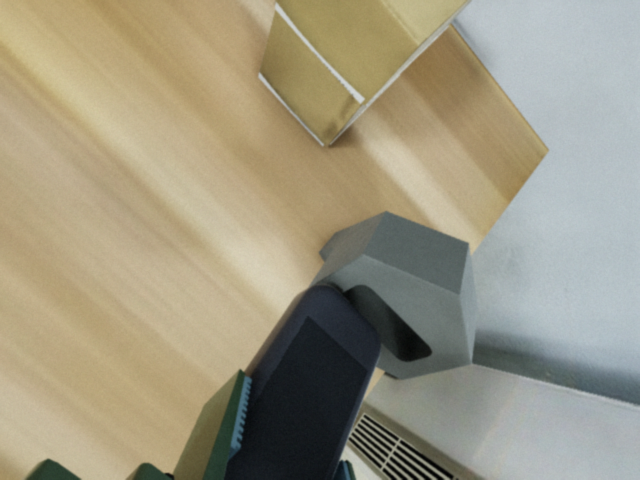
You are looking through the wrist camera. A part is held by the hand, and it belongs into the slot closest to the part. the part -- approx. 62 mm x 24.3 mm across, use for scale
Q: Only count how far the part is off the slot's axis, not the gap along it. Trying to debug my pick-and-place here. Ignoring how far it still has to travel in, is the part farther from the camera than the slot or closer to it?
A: Closer
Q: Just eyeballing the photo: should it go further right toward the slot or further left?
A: It should go further right.
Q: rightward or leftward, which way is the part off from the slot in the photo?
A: leftward
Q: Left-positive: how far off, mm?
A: 26.1 mm
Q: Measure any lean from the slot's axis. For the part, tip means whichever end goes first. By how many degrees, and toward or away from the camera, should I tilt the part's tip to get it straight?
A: 4 degrees, away from the camera.
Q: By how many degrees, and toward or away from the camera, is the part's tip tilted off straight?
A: 4 degrees, toward the camera.
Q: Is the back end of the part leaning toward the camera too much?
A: No
